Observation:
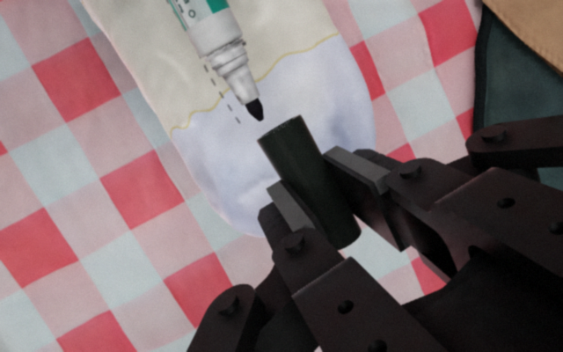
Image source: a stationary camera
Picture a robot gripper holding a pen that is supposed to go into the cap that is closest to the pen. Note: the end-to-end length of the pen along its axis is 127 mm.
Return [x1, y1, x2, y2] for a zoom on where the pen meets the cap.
[190, 60, 320, 190]
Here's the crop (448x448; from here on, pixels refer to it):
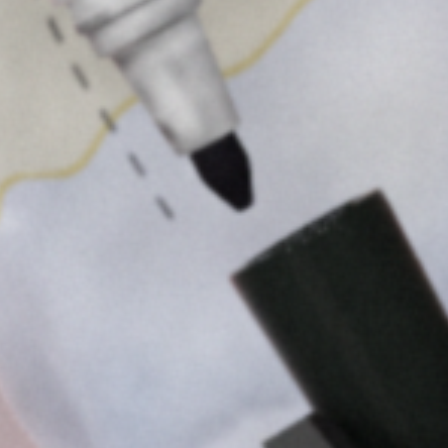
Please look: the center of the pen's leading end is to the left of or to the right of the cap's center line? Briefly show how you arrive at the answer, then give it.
Leading end at (246, 208), cap at (302, 231)
Gap along the axis ≈ 4.4 mm
Pushed straight in, it lands at (269, 247)
Its miss has a component of 37.0 px to the left
Scale that way ≈ 10.46 px/mm
Offset = 37.0 / 10.46 = 3.5 mm
Answer: Left
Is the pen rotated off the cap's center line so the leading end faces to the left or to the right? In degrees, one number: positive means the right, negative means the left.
-2
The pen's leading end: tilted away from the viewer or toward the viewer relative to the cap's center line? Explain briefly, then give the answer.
If it were straight, the pen would be seen about 90° from end-on
It's seen about 80° from end-on
Its tail end leans 90 - 80 = 10° toward the viewer, so its leading end points away from the viewer
Answer: Away
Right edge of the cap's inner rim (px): (362, 195)
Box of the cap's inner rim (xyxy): [243, 195, 362, 266]
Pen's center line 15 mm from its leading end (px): (172, 69)
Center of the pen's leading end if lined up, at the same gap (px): (278, 189)
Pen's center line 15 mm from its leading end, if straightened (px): (166, 73)
